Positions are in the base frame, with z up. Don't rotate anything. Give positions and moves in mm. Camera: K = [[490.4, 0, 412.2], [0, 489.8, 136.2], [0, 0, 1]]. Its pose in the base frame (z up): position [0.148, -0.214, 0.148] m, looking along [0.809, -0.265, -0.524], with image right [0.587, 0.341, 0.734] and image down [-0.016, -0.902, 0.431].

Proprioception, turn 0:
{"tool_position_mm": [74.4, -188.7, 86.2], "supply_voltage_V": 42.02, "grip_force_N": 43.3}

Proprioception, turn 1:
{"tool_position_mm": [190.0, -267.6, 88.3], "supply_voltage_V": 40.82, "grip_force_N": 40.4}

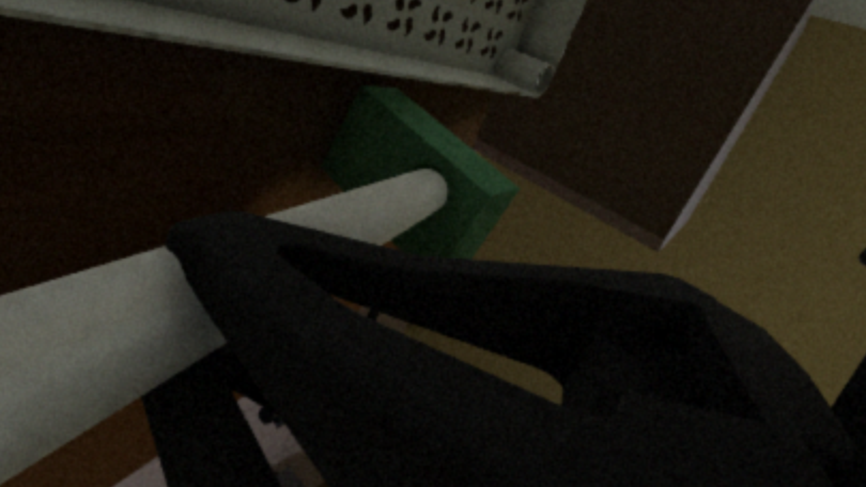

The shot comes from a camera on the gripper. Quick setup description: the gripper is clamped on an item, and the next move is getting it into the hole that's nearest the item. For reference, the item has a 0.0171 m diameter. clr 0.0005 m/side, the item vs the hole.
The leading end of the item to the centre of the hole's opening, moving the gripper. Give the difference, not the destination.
[5.3, -0.3, -3.5]
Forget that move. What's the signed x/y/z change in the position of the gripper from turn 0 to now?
[115.6, -78.9, 2.1]
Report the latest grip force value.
40.4 N
